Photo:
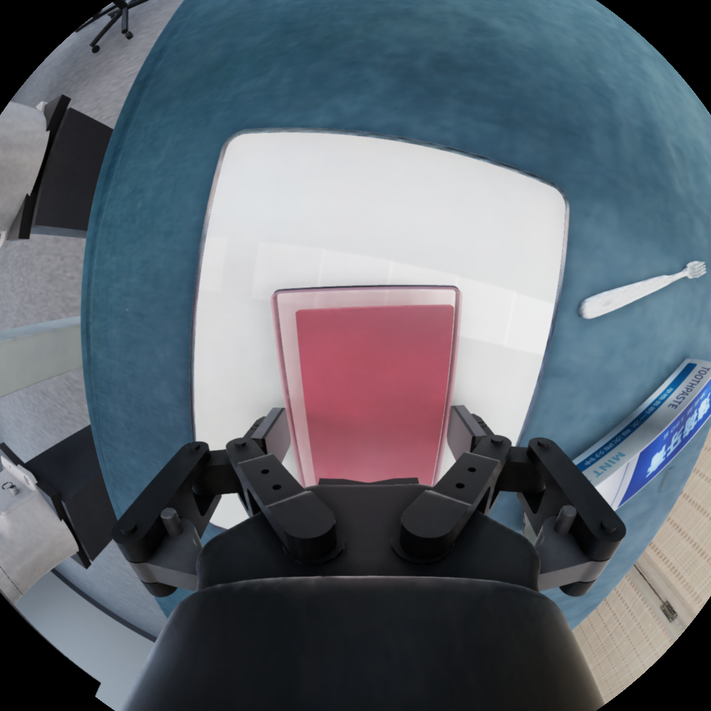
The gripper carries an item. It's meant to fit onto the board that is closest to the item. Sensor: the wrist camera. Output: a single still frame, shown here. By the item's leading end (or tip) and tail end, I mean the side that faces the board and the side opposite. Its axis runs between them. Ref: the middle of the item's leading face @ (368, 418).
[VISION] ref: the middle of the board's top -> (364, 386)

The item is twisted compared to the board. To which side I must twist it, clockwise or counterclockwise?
Clockwise

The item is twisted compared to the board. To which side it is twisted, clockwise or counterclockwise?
Counterclockwise

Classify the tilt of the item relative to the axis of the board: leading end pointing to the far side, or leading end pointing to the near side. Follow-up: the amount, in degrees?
9.0 degrees to the near side

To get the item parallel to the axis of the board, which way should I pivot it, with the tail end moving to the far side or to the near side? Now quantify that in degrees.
9.0 degrees to the near side

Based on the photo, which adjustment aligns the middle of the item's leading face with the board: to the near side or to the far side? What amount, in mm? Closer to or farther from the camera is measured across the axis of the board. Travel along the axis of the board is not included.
12.5 mm to the near side

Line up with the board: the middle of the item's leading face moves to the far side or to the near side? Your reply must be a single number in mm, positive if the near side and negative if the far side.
+12.5

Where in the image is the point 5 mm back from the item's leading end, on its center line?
(368, 423)

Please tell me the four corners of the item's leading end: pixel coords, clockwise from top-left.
(272, 289), (459, 285), (433, 500), (304, 502)

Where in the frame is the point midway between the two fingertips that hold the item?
(368, 421)

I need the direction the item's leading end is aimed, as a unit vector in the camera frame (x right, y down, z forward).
[0.03, -0.36, 0.93]

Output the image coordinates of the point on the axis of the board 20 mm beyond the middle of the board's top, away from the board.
(363, 398)

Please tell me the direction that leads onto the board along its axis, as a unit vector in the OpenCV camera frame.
[0.04, -0.21, 0.98]

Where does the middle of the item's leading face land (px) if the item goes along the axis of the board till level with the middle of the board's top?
(368, 406)

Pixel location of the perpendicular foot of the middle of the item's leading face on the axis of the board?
(364, 396)
